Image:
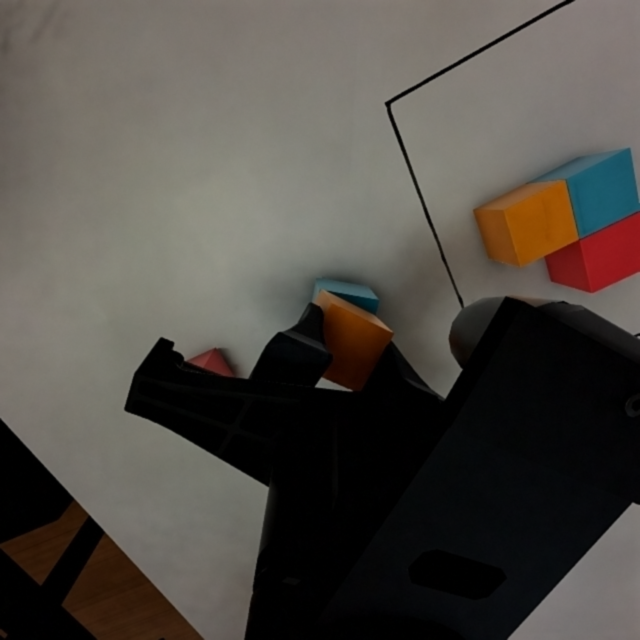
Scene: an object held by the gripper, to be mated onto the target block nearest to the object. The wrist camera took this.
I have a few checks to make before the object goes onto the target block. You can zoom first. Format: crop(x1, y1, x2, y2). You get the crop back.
crop(260, 260, 400, 400)
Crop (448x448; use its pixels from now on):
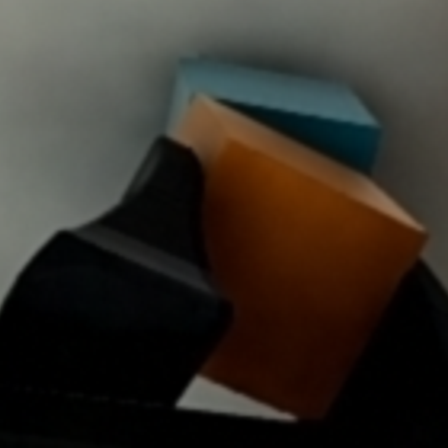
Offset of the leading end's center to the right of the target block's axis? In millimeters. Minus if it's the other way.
-6.9
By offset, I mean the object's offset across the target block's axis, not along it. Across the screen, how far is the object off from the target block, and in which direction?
6.9 mm to the left
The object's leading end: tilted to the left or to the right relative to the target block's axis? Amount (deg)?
4° left
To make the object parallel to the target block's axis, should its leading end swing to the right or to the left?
Right
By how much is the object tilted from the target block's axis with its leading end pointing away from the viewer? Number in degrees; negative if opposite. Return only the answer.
1
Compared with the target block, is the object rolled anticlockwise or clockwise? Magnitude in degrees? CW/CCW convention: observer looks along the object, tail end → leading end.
17° clockwise
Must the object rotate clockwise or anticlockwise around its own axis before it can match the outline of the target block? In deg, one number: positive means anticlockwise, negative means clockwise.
17
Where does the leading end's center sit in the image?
(237, 220)
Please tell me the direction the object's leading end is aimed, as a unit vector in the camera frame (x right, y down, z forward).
[-0.12, -0.27, 0.96]
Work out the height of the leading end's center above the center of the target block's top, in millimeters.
3.1
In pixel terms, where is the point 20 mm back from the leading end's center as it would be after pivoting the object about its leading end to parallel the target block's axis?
(247, 256)
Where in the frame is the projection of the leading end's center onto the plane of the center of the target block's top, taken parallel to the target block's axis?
(235, 215)
